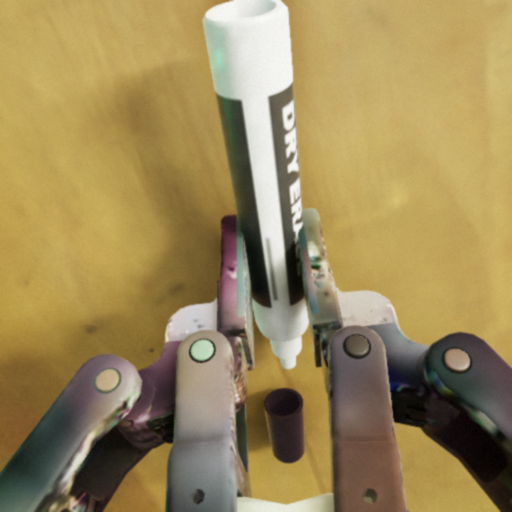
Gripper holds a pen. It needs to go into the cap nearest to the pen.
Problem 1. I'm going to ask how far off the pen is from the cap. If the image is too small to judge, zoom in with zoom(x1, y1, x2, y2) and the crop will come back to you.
zoom(180, 230, 380, 430)
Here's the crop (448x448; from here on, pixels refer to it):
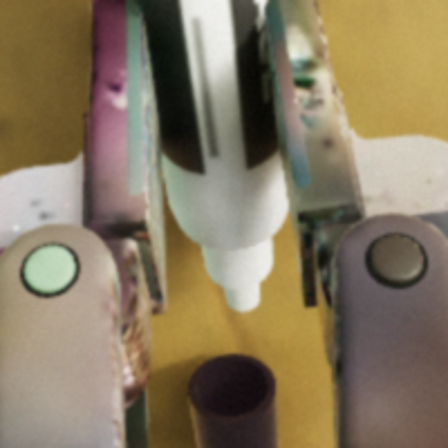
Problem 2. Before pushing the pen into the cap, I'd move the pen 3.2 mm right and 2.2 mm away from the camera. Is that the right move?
No. That move goes the wrong way. Tilt the pen's rear end 8° away from the camera, pivoting on its leading end. Move the pen 3.2 mm left and 2.2 mm away from the camera. Then guide it straight in.
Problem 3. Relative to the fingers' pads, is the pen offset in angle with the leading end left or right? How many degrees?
0°
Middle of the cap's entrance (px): [231, 387]
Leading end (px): [243, 298]
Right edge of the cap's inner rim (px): [268, 383]
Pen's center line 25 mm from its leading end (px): [229, 183]
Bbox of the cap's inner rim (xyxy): [196, 360, 267, 415]
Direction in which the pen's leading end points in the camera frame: [0.12, 0.76, 0.64]
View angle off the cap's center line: 42°
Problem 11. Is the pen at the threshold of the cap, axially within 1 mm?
No
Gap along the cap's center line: 21.3 mm
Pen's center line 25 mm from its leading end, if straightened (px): [230, 166]
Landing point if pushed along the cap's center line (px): [252, 395]
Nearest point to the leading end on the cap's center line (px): [221, 290]
